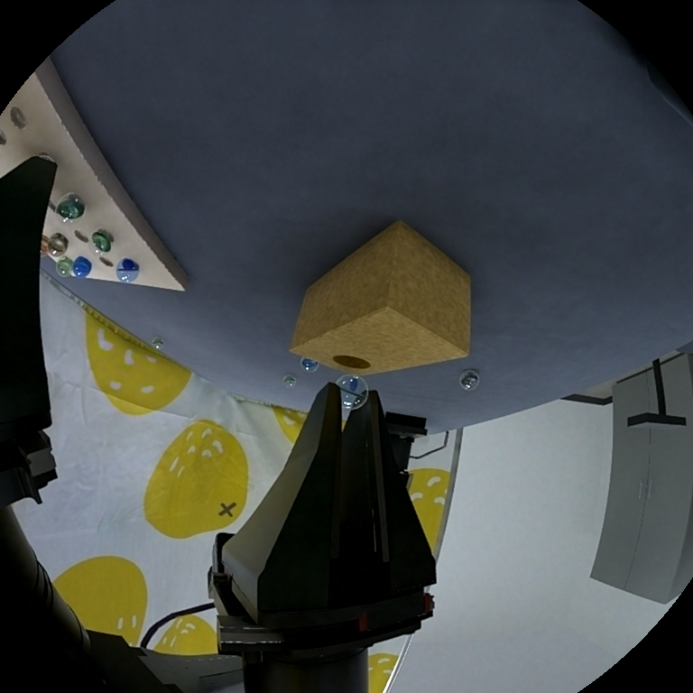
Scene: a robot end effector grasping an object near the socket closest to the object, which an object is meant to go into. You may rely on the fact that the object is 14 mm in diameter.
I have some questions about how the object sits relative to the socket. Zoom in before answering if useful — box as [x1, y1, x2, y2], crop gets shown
[300, 320, 400, 420]
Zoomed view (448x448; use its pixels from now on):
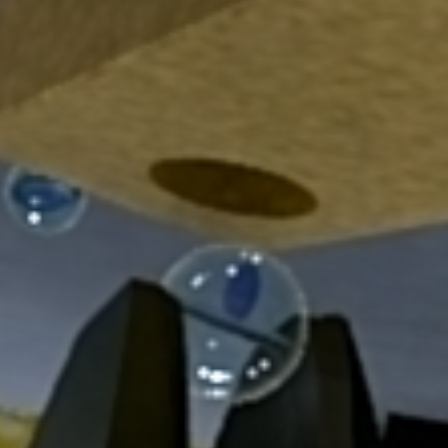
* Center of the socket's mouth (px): (232, 189)
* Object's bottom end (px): (257, 249)
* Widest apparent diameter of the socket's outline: 175 px
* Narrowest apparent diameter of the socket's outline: 51 px
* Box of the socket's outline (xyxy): [146, 157, 318, 218]
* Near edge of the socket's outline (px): (236, 162)
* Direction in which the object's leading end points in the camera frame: [0.36, -0.93, 0.07]
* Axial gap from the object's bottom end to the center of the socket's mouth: 4.3 mm
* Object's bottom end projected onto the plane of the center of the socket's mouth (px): (266, 204)

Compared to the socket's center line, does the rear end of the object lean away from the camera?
Yes

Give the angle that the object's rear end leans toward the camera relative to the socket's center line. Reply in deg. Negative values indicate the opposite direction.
-15.5

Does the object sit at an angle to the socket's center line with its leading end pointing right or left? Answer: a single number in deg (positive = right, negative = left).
9.8

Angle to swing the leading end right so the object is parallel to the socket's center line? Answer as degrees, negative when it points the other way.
-9.8

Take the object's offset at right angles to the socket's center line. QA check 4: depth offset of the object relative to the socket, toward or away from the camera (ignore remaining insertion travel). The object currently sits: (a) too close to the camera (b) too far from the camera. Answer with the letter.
b

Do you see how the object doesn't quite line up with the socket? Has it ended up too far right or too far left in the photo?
It's ended up too far right.
